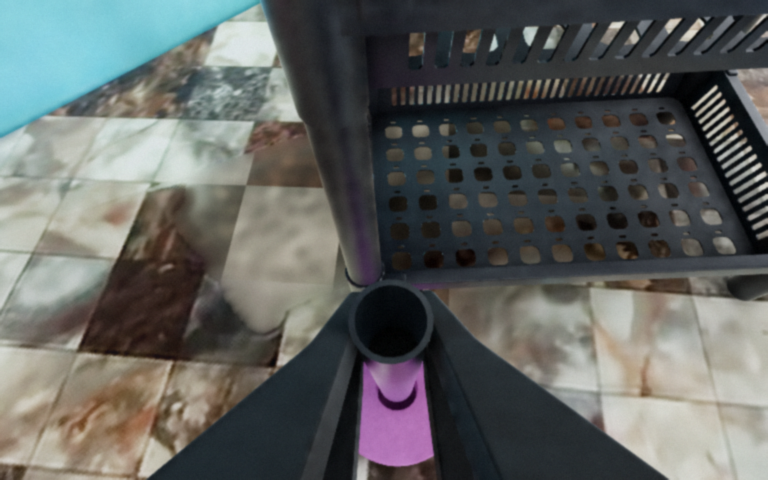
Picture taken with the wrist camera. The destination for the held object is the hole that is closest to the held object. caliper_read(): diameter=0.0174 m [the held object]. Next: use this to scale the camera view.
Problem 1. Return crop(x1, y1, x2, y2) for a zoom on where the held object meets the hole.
crop(340, 340, 440, 440)
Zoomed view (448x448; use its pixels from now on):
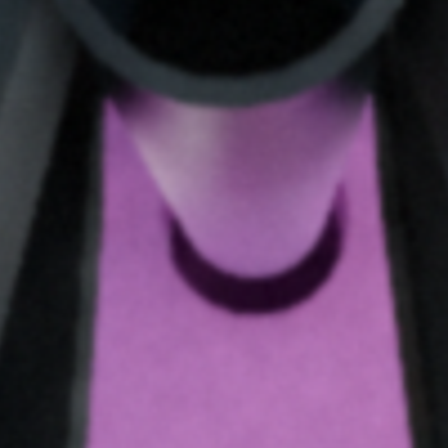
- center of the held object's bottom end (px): [253, 196]
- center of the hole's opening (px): [254, 214]
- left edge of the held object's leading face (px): [177, 197]
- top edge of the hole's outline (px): [253, 117]
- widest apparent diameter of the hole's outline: 199 px
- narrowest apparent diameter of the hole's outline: 187 px
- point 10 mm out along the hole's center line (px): [253, 203]
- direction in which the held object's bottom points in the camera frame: [0.04, 0.41, 0.91]

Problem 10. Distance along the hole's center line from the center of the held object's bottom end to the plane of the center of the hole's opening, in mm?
Hard to tell when looking along the axis: about 0 to 18 mm. A look from the side would help.
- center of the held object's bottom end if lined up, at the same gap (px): [254, 210]
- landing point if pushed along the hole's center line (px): [253, 200]

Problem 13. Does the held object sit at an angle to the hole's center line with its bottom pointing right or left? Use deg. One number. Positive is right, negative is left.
0

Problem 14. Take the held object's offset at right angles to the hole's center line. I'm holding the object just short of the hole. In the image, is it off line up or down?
up

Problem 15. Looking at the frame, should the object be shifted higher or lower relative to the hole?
Lower

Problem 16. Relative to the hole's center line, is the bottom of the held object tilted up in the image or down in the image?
up
